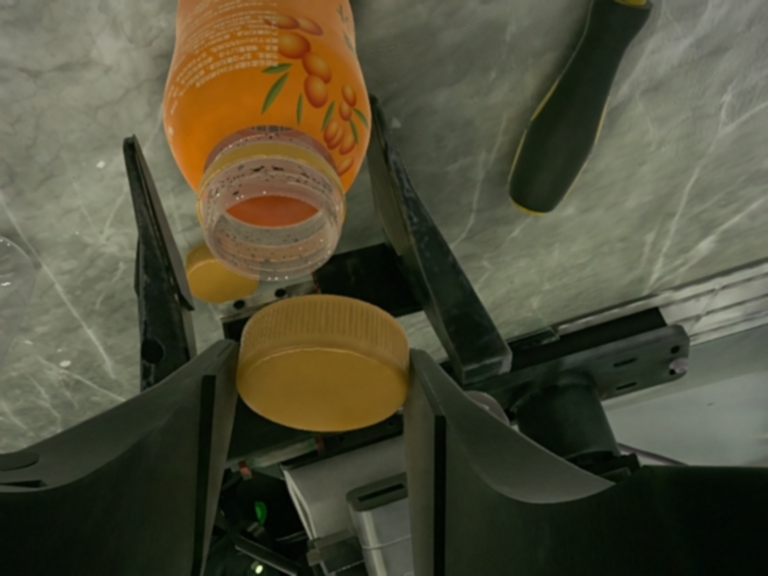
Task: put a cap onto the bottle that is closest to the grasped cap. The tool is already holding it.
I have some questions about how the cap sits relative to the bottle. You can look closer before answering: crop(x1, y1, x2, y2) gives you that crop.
crop(180, 100, 560, 480)
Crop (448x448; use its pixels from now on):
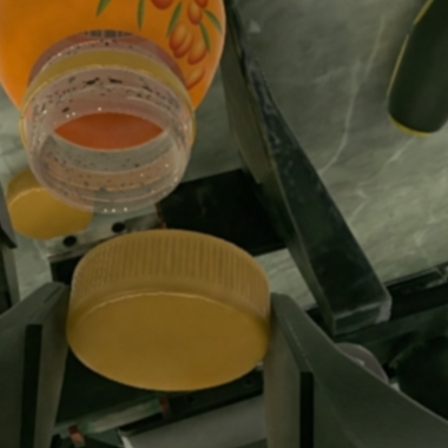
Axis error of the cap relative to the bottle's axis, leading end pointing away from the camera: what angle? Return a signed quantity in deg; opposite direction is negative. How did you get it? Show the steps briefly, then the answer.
Leading end at (172, 291)
10 mm back along its center line: (169, 333)
If it were straight, that would be at (176, 333)
The difference has a component of 0.6 px nearer to the camera
At about 2.57 px/mm, that's 0.6 / 2.57 = 0.2 mm
Its back end leans asin(0.2 / 10) = 1° that way, so its leading end points further from the camera
Final answer: 1
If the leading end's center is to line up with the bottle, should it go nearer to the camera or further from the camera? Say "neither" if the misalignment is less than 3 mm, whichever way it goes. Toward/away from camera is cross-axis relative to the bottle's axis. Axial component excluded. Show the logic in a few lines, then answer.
Leading end at (172, 291), bottle at (110, 164)
Gap along the axis ≈ 31.3 mm
Pushed straight on, it lands at (162, 180)
Its miss has a component of 17.7 px further from the camera
Scale that way ≈ 2.99 px/mm
Offset = 17.7 / 2.99 = 5.9 mm
Final answer: nearer
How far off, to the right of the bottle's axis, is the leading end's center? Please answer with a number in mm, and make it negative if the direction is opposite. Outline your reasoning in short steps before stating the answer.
Leading end at (172, 291), bottle at (110, 164)
Gap along the axis ≈ 31.3 mm
Pushed straight on, it lands at (162, 180)
Its miss has a component of 50.4 px to the right
Scale that way ≈ 4.4 px/mm
Offset = 50.4 / 4.4 = 11.5 mm
Final answer: 11.5
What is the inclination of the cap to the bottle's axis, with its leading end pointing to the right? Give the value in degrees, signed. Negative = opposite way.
8
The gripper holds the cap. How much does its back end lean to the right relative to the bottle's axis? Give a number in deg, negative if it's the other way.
-8
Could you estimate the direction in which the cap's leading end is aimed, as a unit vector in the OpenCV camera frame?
[0.00, -0.76, 0.65]
